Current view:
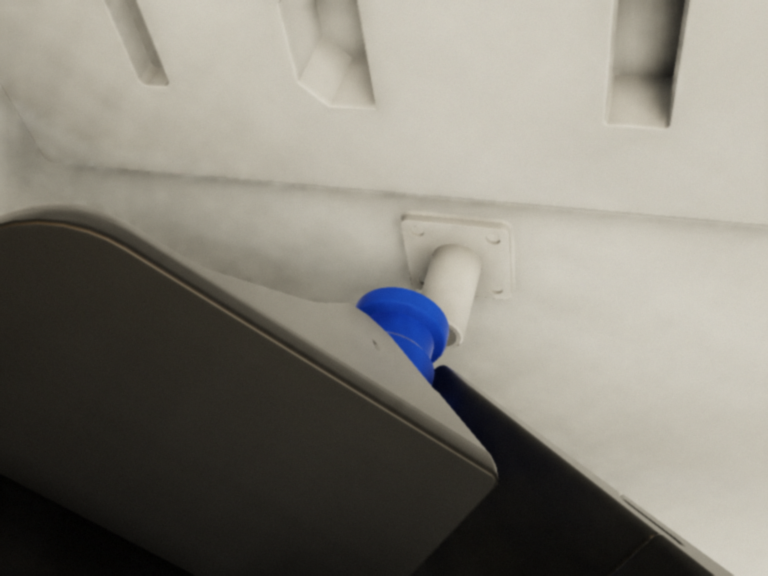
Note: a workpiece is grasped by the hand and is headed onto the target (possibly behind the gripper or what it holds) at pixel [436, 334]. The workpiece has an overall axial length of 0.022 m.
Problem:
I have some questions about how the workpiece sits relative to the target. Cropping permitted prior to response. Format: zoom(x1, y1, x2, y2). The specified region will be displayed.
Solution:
zoom(300, 210, 480, 390)
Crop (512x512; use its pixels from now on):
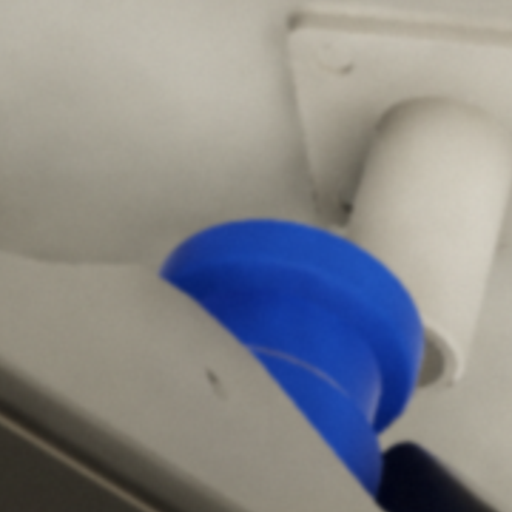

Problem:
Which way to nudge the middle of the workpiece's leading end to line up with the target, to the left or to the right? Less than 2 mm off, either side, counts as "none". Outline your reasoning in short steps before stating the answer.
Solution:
Leading end at (289, 317), target at (387, 354)
Gap along the axis ≈ 2.1 mm
Pushed straight on, it lands at (298, 286)
Its miss has a component of 104.8 px to the left
Scale that way ≈ 18.73 px/mm
Offset = 104.8 / 18.73 = 5.6 mm
So: right

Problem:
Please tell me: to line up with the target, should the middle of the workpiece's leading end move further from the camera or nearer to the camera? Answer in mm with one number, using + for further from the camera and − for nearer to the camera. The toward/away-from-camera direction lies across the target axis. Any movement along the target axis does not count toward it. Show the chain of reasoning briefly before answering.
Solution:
Leading end at (289, 317), target at (387, 354)
Gap along the axis ≈ 2.1 mm
Pushed straight on, it lands at (298, 286)
Its miss has a component of 40.2 px nearer to the camera
Scale that way ≈ 10.66 px/mm
Offset = 40.2 / 10.66 = 3.8 mm
So: 3.8

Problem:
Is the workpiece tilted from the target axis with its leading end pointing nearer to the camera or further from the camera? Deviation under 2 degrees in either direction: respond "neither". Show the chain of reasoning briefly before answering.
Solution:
If it were straight, the workpiece would be seen about 56° from end-on
It's seen about 46° from end-on
Its rear end leans 56 - 46 = 10° nearer to the camera, so its leading end points further from the camera
So: further

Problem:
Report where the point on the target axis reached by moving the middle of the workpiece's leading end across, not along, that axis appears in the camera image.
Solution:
(379, 385)
